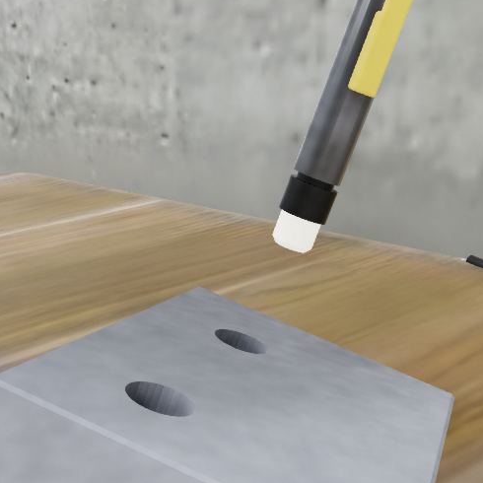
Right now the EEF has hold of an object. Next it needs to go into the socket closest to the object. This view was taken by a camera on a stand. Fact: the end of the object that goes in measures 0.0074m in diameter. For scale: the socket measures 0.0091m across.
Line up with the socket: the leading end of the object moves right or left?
left
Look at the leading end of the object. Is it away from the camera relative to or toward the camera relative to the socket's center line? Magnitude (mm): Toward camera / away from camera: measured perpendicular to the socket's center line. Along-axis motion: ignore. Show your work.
Leading end at (290, 246), socket at (241, 341)
Gap along the axis ≈ 18.2 mm
Pushed straight in, it lands at (249, 355)
Its miss has a component of 10.7 px toward the camera
Scale that way ≈ 1.9 px/mm
Offset = 10.7 / 1.9 = 5.6 mm
Answer: 5.6 mm toward
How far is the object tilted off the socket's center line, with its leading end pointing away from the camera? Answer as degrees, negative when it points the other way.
-1
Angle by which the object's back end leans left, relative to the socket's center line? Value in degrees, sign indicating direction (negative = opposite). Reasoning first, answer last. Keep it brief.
Leading end at (290, 246)
30 mm back along its center line: (365, 50)
If it were straight, that would be at (363, 49)
The difference has a component of 2.6 px right
At about 7.09 px/mm, that's 2.6 / 7.09 = 0.4 mm
Its back end leans asin(0.4 / 30) = 1° that way, so its leading end points left
Answer: -1
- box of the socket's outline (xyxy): [214, 329, 267, 354]
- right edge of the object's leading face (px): (309, 253)
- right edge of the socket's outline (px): (268, 351)
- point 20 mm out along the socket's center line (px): (284, 225)
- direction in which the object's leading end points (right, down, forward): [-0.35, 0.91, 0.23]
